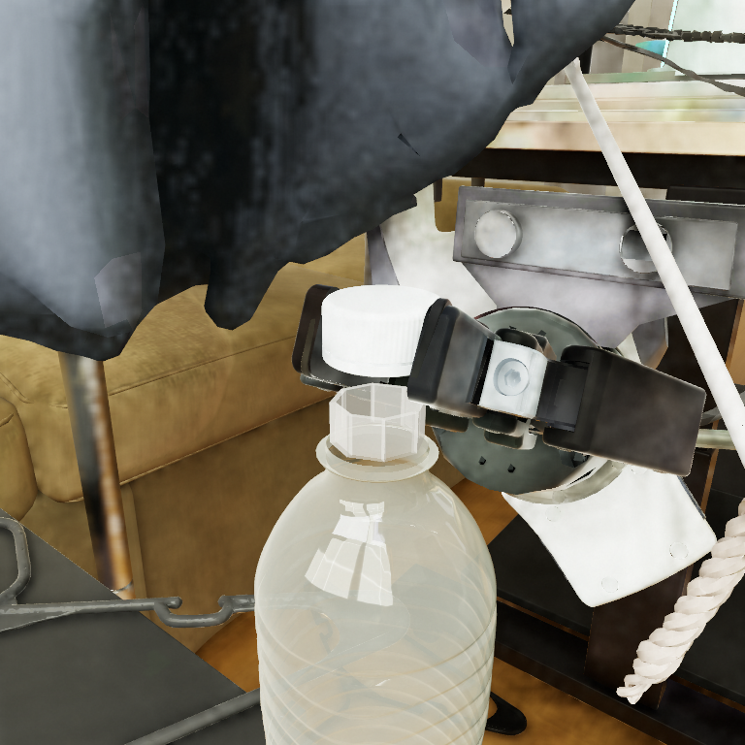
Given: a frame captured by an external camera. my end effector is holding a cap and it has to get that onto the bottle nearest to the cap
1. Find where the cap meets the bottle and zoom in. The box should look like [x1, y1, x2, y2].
[300, 260, 480, 440]
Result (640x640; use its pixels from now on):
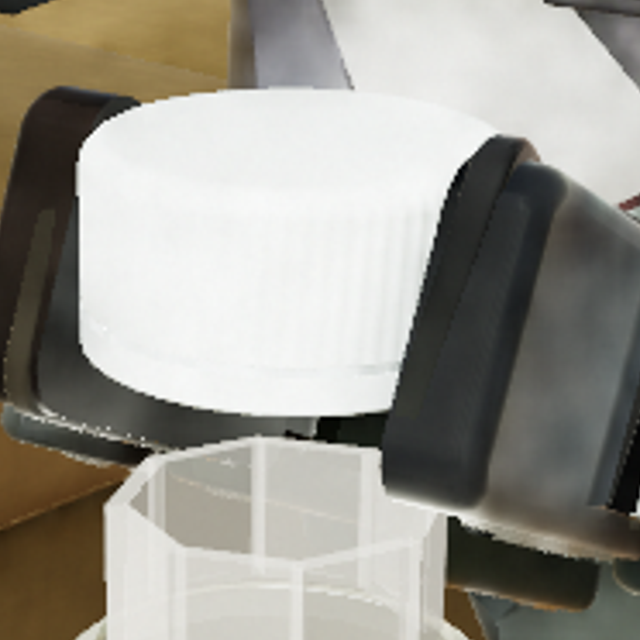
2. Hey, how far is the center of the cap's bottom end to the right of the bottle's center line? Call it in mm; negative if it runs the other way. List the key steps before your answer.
Leading end at [295, 339], bottle at [278, 497]
Gap along the axis ≈ 10.8 mm
Pushed straight on, it lands at [292, 488]
Its miss has a component of 14.4 px to the right
Scale that way ≈ 14.67 px/mm
Offset = 14.4 / 14.67 = 1.0 mm
So: 1.0
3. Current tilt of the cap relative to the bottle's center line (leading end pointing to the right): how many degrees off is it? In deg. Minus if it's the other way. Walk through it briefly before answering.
Leading end at [295, 339]
10 mm back along its center line: [297, 195]
If it were straight, that would be at [298, 195]
The difference has a component of 0.6 px to the left
At about 15.29 px/mm, that's 0.6 / 15.29 = 0.0 mm
Its top leans asin(0.0 / 10) = 0° that way
So: 0
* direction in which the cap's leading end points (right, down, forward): [-0.01, 0.93, 0.36]
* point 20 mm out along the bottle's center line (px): [282, 213]
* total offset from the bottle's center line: 2.0 mm
